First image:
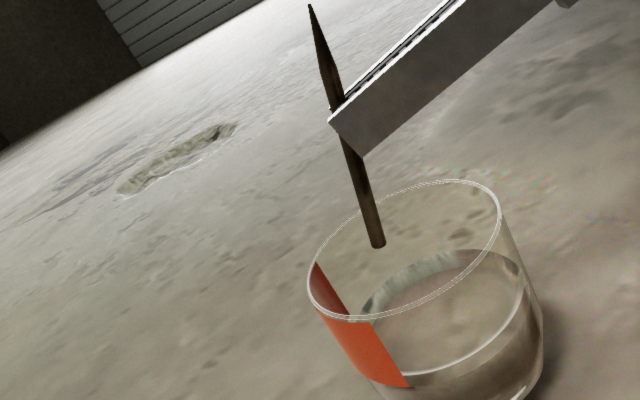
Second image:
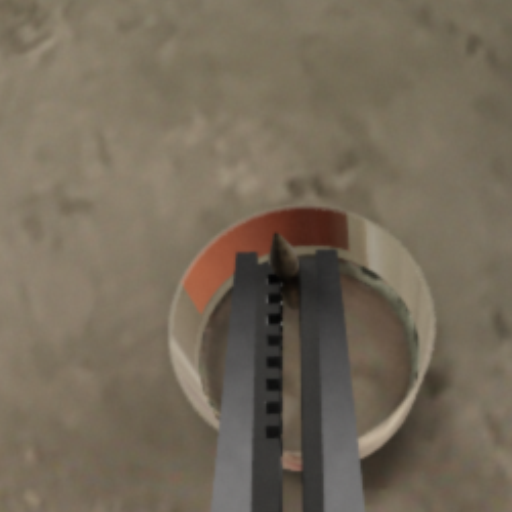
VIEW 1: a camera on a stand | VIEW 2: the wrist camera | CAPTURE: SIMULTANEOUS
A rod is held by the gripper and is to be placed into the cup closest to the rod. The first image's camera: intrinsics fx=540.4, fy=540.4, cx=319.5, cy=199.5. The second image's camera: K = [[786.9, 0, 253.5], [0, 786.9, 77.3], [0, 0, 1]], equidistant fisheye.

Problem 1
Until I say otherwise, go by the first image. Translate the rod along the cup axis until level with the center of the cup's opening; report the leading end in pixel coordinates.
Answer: [381, 248]

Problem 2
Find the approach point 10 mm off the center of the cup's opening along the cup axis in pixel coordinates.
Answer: [381, 213]

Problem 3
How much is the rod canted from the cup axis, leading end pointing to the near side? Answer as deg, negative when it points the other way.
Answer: 0

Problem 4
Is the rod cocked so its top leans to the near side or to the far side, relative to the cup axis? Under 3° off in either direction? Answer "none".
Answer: none

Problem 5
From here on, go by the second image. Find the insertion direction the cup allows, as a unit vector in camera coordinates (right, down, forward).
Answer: [0.13, 0.58, 0.81]

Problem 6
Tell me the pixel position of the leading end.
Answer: [296, 300]

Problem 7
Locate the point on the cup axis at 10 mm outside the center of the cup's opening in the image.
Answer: [295, 309]

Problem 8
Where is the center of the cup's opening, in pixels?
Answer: [299, 323]

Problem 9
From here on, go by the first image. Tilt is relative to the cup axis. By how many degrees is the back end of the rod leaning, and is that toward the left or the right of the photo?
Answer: 12°, toward the right.

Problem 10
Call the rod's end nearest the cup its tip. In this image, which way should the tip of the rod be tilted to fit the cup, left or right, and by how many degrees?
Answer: Right, 12 degrees

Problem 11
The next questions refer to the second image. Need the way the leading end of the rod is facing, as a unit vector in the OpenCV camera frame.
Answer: [0.09, 0.41, 0.91]

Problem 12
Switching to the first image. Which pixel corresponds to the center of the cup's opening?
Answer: [397, 240]

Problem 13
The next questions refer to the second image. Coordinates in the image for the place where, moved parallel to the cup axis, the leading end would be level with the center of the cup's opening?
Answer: [296, 302]

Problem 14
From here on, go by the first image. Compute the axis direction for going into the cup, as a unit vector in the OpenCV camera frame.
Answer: [0.47, 0.79, 0.39]

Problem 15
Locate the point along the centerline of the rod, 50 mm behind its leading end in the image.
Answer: [329, 73]

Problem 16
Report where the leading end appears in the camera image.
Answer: [379, 245]

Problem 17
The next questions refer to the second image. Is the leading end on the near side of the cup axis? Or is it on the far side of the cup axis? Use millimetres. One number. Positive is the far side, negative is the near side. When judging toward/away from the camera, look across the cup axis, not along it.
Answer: 4.9

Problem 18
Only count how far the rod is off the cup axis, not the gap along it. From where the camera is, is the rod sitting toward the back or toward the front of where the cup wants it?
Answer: back
